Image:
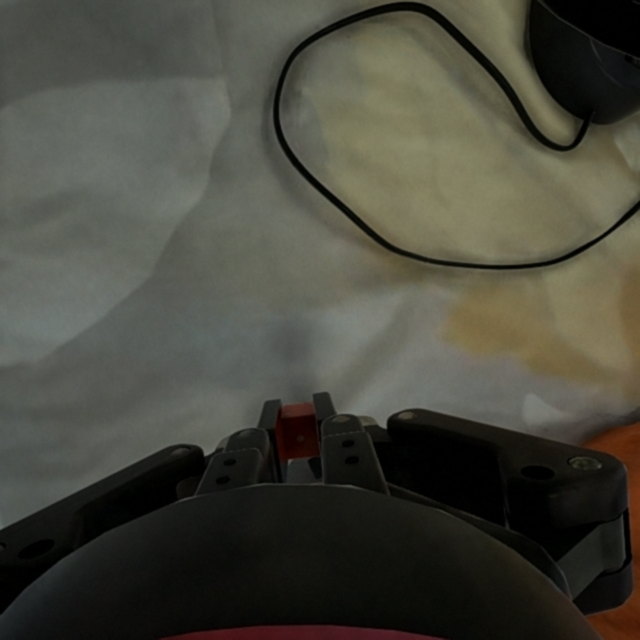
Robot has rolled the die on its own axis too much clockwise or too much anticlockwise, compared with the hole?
clockwise
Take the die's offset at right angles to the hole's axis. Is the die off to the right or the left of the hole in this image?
The left
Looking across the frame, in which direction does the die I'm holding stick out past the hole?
To the left.
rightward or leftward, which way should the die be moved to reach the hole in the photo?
rightward
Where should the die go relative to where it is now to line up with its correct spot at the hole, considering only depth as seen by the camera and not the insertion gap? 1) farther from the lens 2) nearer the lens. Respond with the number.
1
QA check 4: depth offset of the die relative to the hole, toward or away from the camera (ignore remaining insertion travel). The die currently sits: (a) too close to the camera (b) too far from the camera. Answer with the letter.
a
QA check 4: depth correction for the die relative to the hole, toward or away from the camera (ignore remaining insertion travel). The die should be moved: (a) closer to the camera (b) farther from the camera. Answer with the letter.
b
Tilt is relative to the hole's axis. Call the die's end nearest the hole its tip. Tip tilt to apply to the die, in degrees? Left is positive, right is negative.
-15°
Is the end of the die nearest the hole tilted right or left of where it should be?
left
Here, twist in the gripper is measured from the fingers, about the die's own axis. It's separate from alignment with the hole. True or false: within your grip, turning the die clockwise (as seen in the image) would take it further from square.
True
